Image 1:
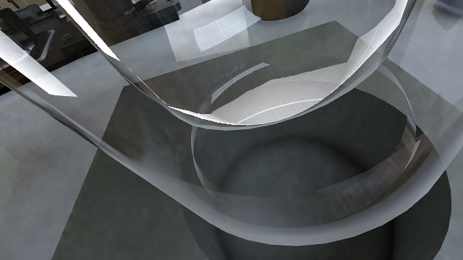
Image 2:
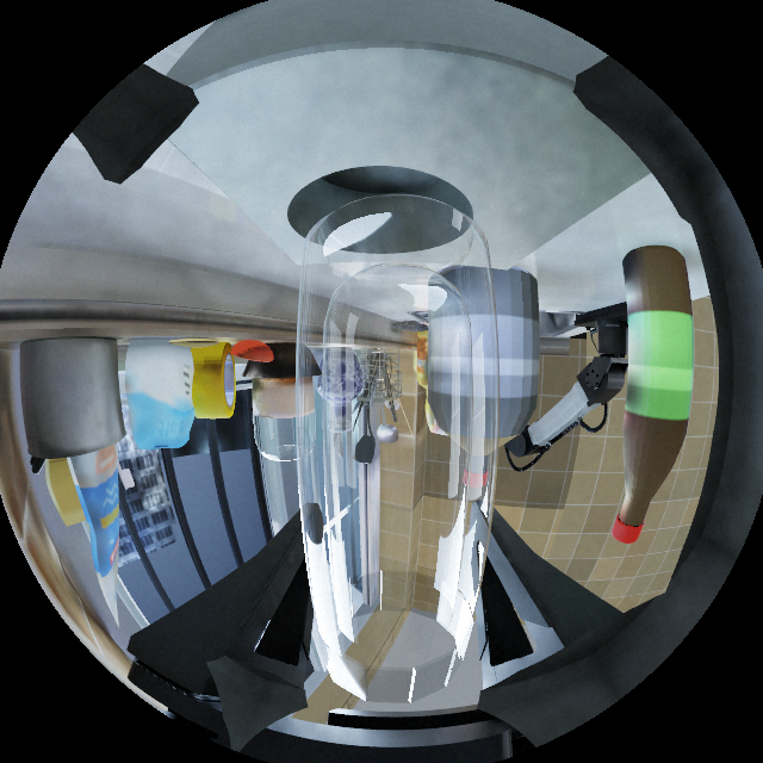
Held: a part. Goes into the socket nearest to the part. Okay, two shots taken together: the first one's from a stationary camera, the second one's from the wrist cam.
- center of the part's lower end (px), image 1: (282, 118)
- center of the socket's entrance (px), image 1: (289, 153)
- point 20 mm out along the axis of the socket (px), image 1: (284, 94)
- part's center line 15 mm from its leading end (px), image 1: (267, 70)
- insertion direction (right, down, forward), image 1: [0.25, 0.65, 0.72]
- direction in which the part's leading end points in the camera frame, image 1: [0.37, 0.62, 0.69]
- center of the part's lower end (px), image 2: (395, 242)
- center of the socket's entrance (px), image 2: (380, 221)
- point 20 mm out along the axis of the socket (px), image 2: (379, 275)
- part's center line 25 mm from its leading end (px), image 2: (397, 312)
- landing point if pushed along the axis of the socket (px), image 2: (395, 222)
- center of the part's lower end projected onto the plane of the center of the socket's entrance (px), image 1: (284, 138)

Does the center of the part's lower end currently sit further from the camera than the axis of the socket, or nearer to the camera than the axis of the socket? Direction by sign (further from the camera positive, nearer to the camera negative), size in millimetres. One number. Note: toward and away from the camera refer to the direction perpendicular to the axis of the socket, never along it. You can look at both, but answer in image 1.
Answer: +5

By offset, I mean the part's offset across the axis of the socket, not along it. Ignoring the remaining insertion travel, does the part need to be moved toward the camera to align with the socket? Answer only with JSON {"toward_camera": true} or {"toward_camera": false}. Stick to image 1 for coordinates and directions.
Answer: {"toward_camera": true}

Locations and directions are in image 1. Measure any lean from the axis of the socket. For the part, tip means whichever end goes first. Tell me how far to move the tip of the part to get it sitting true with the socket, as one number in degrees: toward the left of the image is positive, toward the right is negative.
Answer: 7°
